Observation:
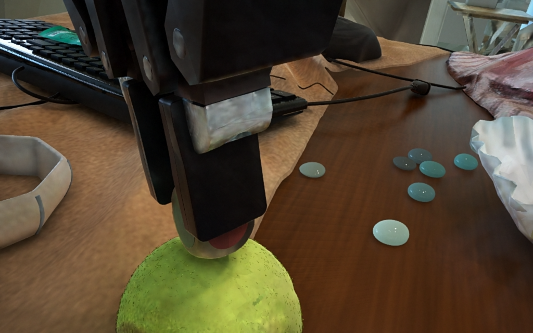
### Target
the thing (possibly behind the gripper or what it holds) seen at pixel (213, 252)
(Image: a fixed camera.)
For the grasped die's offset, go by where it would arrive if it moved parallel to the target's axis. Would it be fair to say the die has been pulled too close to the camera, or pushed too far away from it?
pulled

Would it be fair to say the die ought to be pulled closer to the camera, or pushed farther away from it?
pushed

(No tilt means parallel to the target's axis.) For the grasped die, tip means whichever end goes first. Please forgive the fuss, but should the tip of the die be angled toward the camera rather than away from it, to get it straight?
No

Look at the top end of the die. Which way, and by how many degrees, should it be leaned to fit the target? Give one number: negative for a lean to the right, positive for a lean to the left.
-7°

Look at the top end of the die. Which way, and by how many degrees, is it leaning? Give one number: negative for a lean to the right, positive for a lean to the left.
+7°

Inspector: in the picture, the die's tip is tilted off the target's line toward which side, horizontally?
Right
